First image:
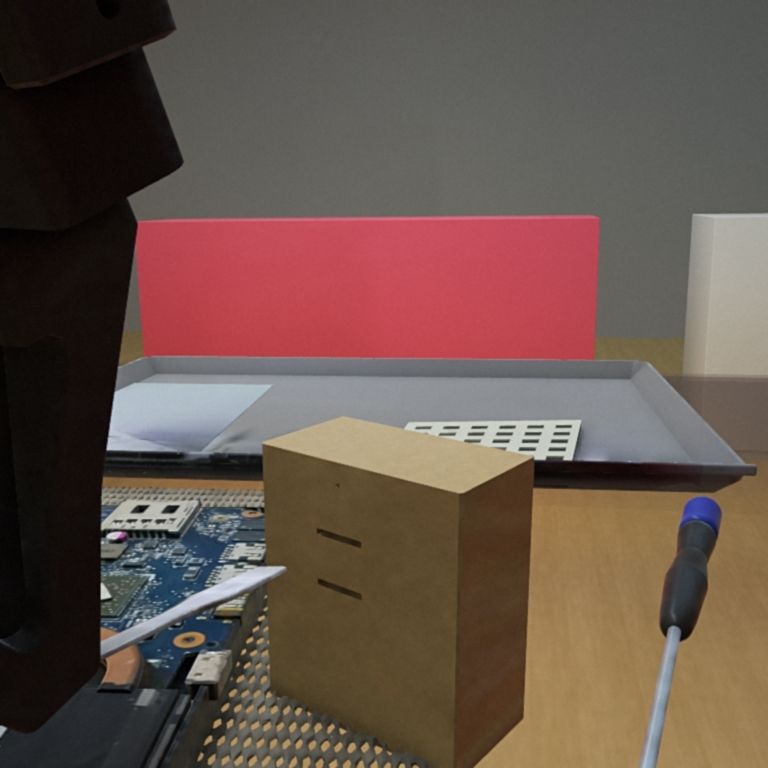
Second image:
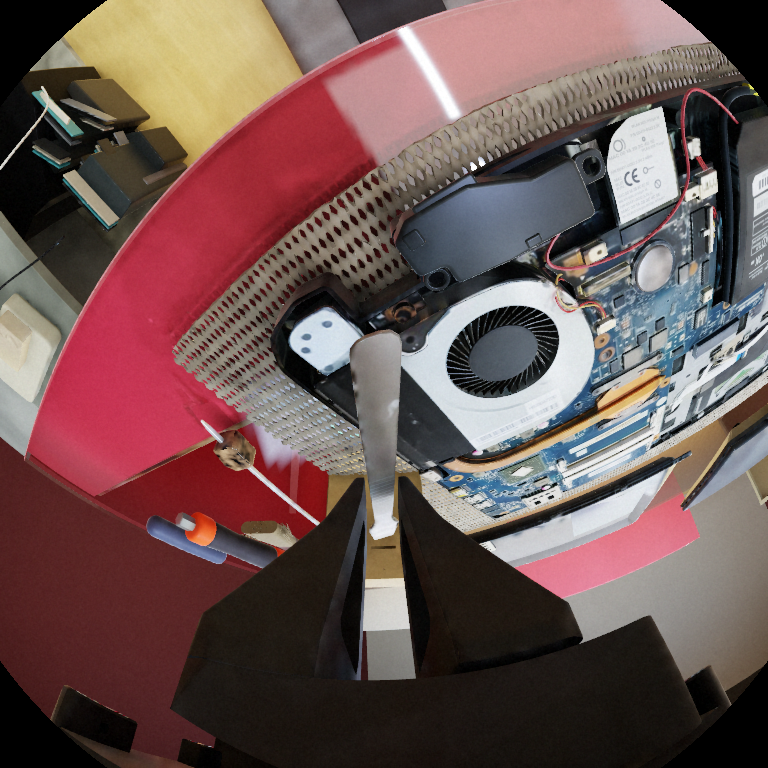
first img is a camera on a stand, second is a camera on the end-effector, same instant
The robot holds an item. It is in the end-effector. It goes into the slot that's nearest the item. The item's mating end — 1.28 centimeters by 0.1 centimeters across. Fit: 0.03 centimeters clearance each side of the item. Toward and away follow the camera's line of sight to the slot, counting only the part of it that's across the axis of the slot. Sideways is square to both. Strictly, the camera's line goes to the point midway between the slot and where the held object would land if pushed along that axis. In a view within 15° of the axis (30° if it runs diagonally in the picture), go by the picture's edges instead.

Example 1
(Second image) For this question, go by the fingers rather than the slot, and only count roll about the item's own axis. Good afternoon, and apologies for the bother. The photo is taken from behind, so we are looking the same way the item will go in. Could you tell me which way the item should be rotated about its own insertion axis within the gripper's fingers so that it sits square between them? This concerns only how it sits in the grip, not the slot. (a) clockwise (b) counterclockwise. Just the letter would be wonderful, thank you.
a
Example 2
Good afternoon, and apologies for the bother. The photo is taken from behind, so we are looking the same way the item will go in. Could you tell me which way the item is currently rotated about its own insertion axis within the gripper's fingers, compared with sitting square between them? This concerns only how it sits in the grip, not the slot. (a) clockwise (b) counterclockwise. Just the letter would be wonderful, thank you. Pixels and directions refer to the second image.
b
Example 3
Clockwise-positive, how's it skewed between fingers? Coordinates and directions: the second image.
-18°
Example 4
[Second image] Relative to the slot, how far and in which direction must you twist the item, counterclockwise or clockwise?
Twist it 18° clockwise.
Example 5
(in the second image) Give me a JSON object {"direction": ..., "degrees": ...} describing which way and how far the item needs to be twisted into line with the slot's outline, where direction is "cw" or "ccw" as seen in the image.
{"direction": "cw", "degrees": 18}
